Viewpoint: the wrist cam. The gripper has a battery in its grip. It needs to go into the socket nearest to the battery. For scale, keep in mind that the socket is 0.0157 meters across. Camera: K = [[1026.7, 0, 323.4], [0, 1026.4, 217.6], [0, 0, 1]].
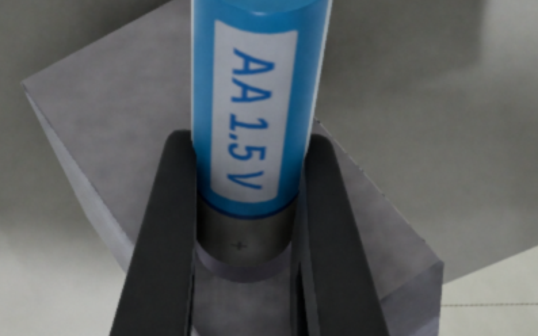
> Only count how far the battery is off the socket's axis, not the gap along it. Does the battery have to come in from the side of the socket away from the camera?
No
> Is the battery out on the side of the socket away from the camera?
No
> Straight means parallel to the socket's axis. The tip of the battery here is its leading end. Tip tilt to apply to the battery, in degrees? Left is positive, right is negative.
-10°
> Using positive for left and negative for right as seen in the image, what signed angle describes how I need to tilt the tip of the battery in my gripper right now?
-10°
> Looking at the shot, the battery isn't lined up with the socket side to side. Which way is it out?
Left
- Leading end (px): (243, 228)
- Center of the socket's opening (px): (249, 234)
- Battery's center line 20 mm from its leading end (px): (250, 142)
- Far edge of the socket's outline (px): (238, 189)
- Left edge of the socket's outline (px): (195, 247)
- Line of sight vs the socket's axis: 31°
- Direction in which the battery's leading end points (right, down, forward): [-0.11, 0.53, 0.84]
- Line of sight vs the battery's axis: 31°
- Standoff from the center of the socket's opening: 4.9 mm
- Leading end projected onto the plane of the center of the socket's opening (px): (247, 246)
